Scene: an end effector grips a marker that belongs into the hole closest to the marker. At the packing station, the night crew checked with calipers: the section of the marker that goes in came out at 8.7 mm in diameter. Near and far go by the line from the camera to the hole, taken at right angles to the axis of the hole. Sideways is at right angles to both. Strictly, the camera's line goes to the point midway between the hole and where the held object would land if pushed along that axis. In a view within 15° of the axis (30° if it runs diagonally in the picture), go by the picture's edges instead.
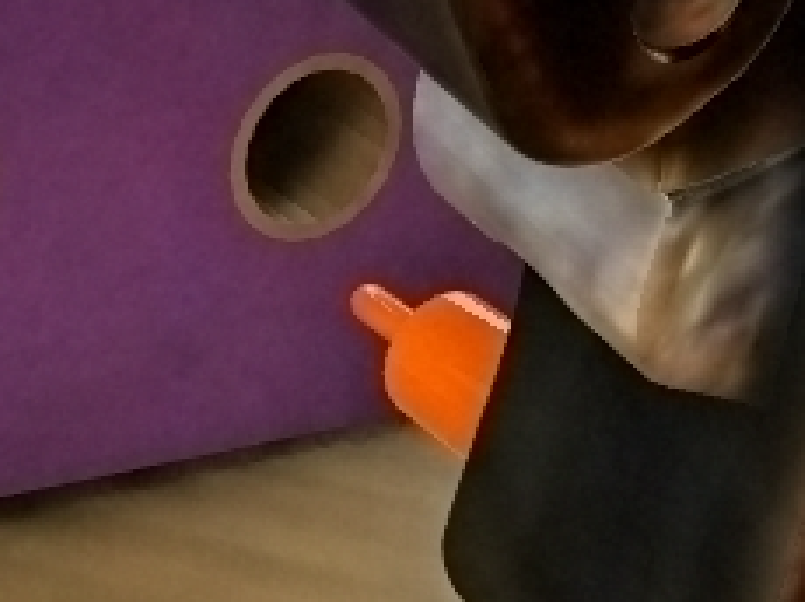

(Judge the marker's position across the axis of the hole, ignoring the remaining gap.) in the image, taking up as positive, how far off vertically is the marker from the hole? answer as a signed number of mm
-6.4 mm

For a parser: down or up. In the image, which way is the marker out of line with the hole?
down

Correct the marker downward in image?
No

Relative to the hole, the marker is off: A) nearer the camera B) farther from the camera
B
